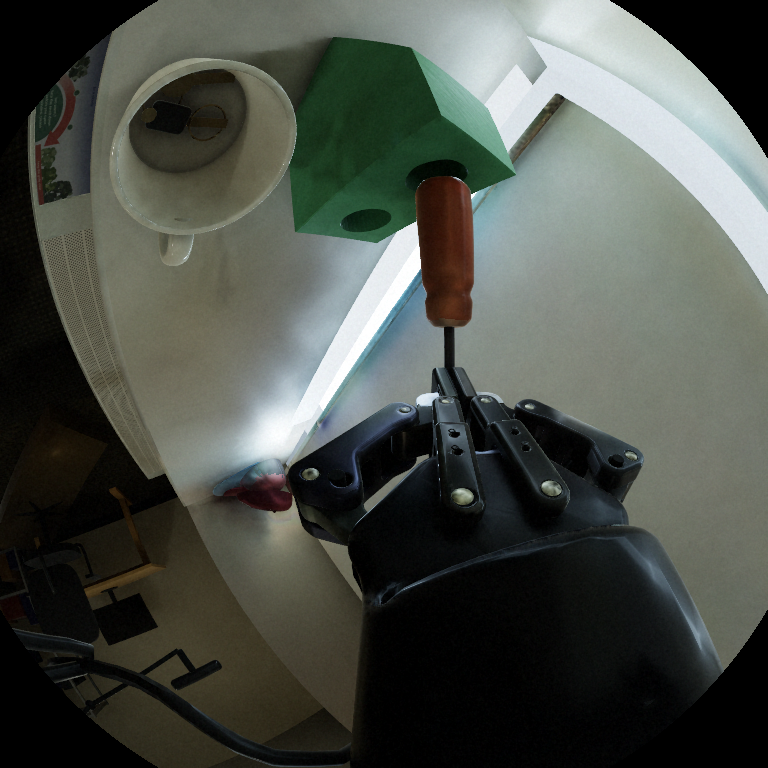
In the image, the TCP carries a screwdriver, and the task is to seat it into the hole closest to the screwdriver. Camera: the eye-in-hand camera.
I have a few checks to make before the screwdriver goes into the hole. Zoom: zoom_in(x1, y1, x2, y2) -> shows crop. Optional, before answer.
zoom_in(290, 90, 570, 370)
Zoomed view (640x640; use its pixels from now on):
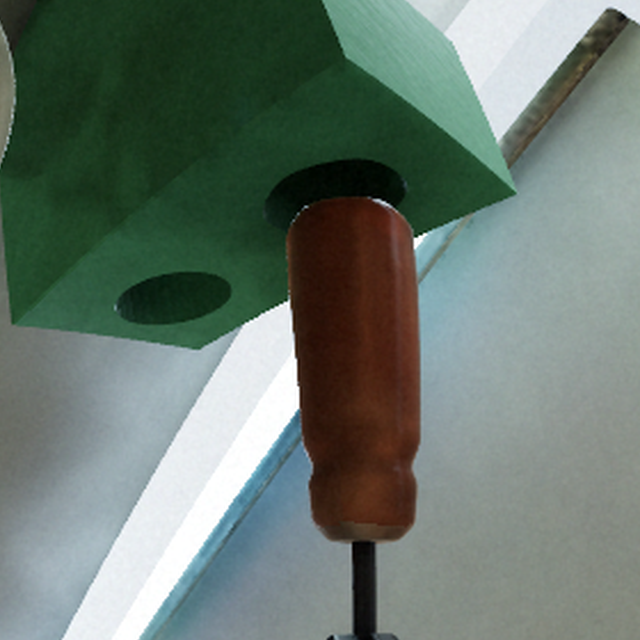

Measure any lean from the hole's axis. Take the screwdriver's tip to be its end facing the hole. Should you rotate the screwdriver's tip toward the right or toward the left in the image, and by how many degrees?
Toward the left, 9°

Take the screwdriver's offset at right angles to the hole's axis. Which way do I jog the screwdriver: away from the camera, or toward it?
toward

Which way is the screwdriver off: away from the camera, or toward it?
away
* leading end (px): [348, 222]
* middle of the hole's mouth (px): [335, 200]
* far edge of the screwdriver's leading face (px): [355, 248]
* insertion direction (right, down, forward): [-0.17, -0.98, -0.07]
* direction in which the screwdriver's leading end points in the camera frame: [-0.01, -0.99, -0.11]
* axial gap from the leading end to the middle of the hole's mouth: 4 mm
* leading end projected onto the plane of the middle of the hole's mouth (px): [344, 210]
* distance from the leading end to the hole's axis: 6 mm
